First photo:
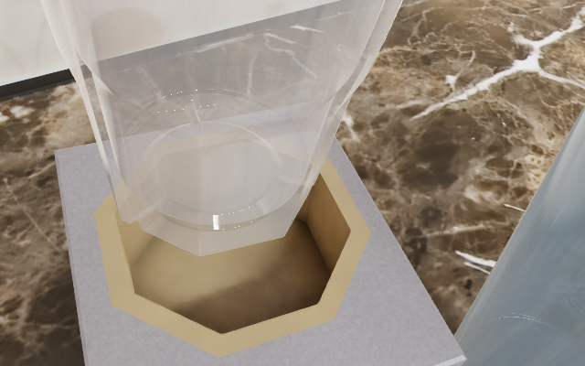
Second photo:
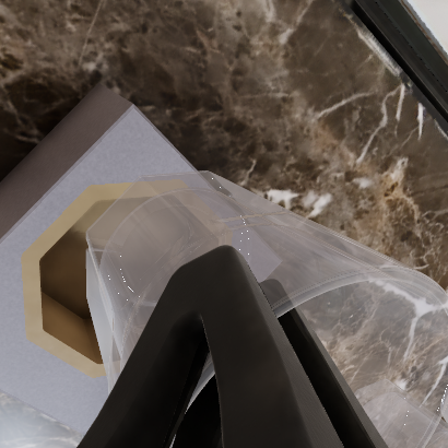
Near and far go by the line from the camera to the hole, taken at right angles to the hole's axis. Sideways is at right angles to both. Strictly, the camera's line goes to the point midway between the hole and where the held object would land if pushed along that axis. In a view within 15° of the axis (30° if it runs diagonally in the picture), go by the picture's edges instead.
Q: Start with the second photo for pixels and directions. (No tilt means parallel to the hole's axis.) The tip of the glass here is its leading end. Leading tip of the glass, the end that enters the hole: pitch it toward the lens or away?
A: Away
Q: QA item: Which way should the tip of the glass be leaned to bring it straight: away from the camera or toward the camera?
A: The tip should be leaned 3° away from the camera.
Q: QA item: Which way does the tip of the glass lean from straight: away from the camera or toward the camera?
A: The tip leans 3° toward the camera.
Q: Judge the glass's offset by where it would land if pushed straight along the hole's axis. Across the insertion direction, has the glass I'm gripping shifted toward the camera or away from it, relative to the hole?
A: It has shifted toward the camera.
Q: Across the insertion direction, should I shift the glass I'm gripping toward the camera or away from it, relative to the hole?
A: I should shift it away from the camera.
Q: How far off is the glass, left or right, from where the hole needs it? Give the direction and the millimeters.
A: 17.0 mm right
